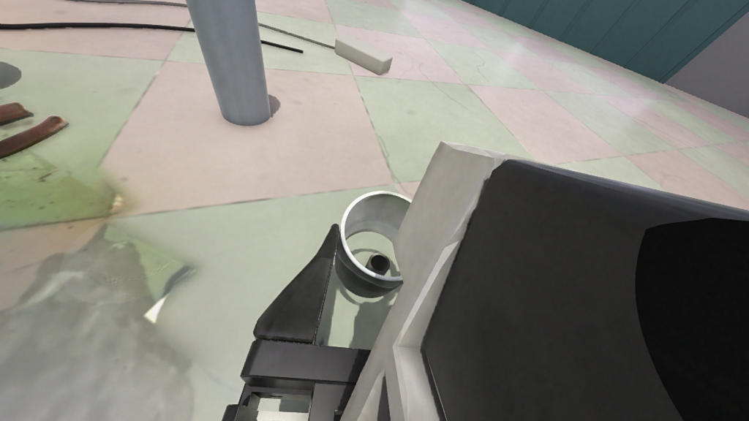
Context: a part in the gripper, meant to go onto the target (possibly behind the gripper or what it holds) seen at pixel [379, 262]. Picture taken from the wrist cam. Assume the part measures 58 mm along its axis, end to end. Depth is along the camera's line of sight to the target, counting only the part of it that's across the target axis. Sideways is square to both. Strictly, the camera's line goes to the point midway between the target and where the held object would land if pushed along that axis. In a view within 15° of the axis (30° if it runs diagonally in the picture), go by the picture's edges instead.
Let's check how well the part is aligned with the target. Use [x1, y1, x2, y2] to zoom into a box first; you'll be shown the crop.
[300, 190, 440, 330]
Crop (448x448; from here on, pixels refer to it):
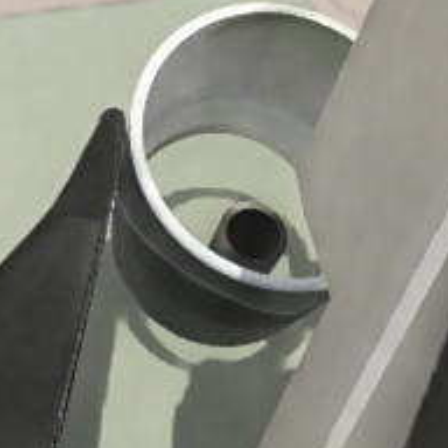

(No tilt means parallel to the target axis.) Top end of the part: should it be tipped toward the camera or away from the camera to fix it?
away

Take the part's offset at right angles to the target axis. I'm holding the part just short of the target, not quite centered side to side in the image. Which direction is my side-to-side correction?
Rightward.

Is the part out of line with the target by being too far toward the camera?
Yes

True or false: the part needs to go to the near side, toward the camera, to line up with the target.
False
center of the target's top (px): (253, 233)
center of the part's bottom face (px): (222, 228)
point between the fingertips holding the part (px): (260, 147)
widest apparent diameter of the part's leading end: 225 px
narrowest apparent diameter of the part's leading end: 213 px
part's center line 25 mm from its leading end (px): (244, 194)
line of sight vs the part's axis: 20 deg
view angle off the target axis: 28 deg
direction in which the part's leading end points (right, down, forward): [-0.21, 0.48, 0.85]
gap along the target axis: 5.6 mm
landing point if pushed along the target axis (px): (218, 238)
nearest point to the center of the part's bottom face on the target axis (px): (259, 223)
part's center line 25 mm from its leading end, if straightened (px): (247, 179)
